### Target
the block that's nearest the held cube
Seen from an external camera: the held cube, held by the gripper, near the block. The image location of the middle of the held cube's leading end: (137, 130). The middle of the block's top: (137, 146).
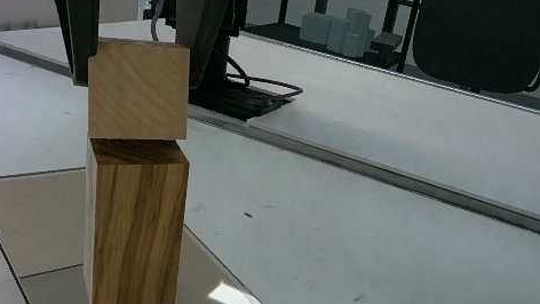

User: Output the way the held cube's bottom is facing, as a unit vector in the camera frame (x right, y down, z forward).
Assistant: [-0.09, 0.97, 0.23]

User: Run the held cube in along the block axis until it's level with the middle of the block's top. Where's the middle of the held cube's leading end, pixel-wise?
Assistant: (136, 145)

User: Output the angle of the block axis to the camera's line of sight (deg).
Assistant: 67

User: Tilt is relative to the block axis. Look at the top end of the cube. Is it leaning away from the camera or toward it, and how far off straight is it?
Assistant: Away from the camera, 10 degrees

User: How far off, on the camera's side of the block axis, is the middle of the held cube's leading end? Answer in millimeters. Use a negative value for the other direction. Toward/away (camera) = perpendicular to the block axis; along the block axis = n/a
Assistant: -0.8

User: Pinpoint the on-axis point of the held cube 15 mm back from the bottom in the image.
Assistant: (138, 86)

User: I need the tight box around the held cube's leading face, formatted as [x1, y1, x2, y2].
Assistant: [88, 120, 186, 140]

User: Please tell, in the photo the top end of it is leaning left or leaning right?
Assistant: left

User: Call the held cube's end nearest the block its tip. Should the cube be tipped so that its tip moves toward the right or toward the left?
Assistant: Its tip should move toward the left.

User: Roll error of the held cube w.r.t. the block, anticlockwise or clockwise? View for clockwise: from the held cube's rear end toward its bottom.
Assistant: clockwise

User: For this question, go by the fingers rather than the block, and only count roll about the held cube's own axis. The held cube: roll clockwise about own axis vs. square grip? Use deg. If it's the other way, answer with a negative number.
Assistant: 9
